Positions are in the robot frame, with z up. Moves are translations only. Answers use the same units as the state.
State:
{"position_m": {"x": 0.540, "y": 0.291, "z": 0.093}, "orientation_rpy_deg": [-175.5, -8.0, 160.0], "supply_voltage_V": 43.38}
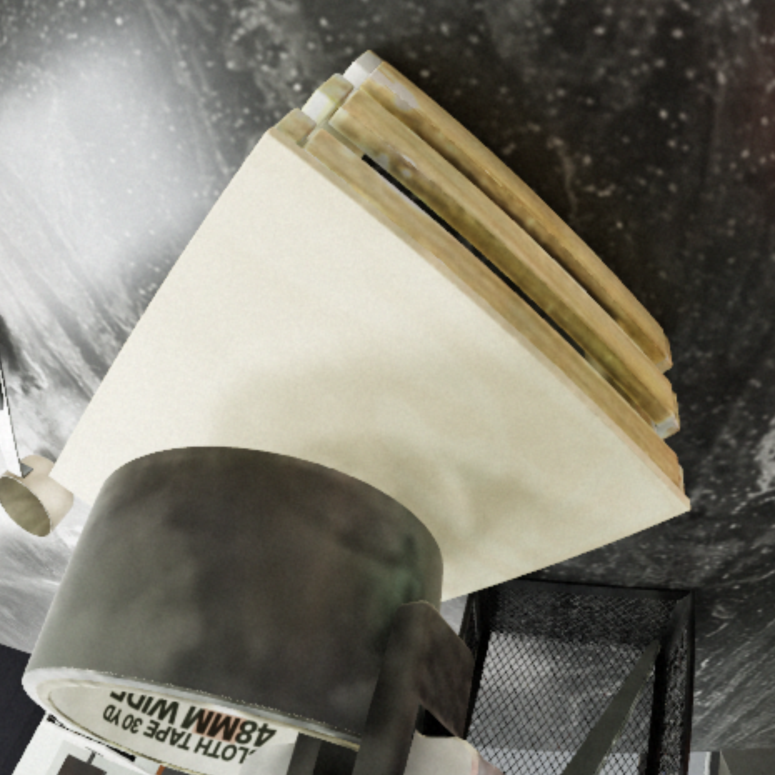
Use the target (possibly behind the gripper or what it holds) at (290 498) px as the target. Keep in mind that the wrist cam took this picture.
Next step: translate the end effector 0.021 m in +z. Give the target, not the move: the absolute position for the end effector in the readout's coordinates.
{"x": 0.540, "y": 0.291, "z": 0.114}

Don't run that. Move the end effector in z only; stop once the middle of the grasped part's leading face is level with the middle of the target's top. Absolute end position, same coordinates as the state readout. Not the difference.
{"x": 0.540, "y": 0.291, "z": 0.076}
